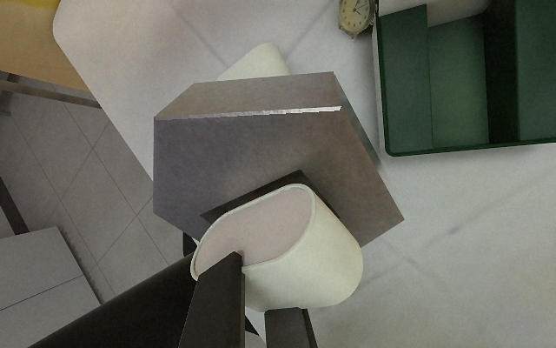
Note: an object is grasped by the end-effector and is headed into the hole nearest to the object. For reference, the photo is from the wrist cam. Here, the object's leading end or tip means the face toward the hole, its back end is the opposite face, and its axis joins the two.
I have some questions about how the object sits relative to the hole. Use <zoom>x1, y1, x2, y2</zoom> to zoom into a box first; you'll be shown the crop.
<zoom>160, 38, 470, 348</zoom>
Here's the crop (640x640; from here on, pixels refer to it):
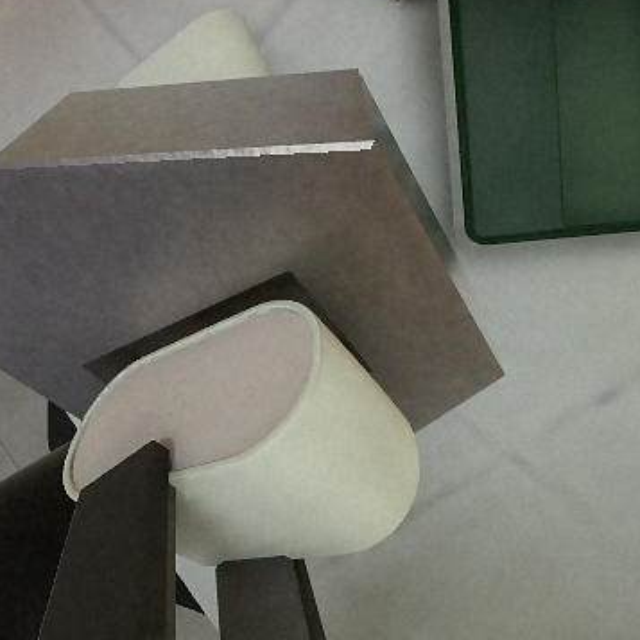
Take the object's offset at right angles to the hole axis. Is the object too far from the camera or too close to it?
Too close to the camera, by 4.1 mm.
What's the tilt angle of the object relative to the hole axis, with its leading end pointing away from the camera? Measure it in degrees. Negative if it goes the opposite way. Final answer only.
0
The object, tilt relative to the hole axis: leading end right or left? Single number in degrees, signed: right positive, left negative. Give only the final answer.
1
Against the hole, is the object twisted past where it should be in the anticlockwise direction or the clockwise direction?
anticlockwise
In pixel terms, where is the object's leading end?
(242, 376)
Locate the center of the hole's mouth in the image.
(218, 368)
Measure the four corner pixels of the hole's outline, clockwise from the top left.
(80, 365), (290, 269), (375, 372), (173, 431)
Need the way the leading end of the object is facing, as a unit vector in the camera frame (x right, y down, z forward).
[0.13, -0.66, 0.74]
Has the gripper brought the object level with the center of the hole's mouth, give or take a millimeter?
no
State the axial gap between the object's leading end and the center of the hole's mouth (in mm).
4.1
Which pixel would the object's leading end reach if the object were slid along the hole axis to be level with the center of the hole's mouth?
(244, 364)
